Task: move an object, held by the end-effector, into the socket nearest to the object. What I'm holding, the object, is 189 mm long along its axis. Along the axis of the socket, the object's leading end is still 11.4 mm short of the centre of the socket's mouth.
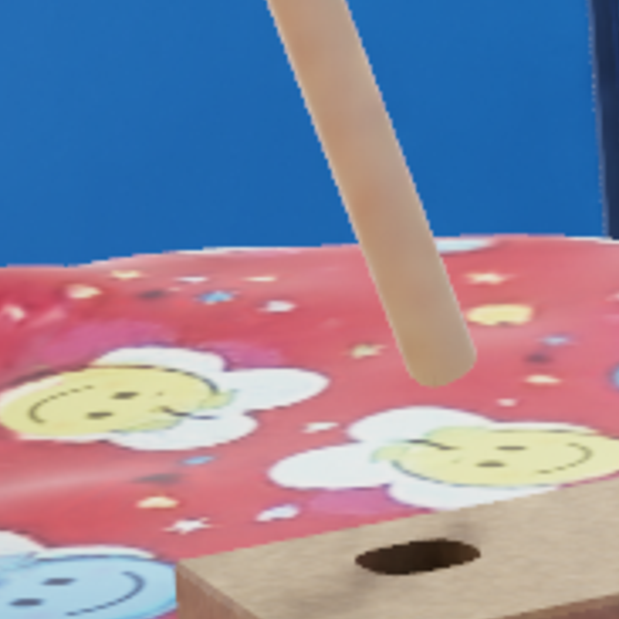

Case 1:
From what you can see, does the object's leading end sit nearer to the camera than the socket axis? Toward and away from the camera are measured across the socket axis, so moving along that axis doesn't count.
no
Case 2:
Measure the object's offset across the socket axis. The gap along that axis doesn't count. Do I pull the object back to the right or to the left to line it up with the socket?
left
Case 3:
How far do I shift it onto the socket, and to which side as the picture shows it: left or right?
2.9 mm to the left
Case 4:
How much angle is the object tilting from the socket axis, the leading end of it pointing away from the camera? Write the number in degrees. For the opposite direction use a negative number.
18
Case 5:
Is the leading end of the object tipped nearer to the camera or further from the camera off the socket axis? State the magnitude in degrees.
further, 18°
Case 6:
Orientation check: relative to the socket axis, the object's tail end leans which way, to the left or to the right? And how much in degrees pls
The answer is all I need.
left, 14°
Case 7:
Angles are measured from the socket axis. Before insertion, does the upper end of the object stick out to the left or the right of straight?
left
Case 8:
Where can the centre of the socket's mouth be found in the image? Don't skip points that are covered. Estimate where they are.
(418, 556)
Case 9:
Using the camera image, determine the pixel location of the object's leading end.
(445, 370)
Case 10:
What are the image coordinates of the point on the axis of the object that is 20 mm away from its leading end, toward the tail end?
(353, 127)
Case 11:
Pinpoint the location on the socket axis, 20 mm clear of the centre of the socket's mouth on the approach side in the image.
(395, 269)
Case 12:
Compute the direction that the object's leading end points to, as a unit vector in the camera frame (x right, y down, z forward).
[0.28, 0.87, 0.41]
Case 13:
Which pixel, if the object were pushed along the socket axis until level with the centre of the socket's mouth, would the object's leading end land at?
(457, 529)
